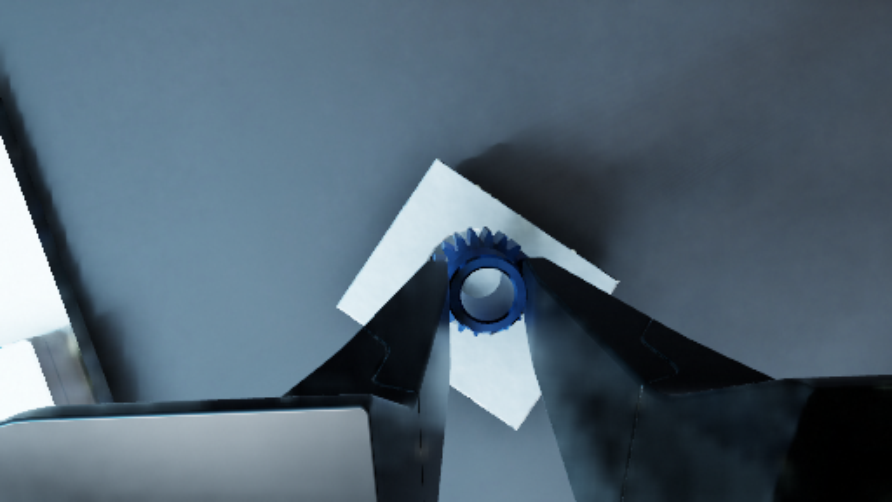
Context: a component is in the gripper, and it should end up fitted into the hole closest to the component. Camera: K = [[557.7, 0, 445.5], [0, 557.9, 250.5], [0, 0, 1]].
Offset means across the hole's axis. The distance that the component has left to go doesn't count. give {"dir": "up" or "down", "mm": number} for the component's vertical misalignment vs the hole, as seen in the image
{"dir": "up", "mm": 1.4}

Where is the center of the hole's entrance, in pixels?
(472, 278)

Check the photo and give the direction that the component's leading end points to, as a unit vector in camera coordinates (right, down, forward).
[-0.03, -0.15, 0.99]

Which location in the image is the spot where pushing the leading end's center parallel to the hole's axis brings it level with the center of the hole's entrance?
(476, 272)

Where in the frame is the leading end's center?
(478, 275)

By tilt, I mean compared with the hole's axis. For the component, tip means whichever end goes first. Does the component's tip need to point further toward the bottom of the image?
Yes

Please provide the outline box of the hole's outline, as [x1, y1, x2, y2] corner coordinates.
[423, 229, 521, 326]

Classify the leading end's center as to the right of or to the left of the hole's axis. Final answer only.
right

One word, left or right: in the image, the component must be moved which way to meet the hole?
left

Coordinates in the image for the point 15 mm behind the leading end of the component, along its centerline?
(484, 289)

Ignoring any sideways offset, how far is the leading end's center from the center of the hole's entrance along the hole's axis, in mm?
Unclear from nearly end-on: roughly 2 to 17 mm. A side view would settle it.

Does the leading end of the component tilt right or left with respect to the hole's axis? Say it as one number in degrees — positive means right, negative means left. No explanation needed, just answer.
-3
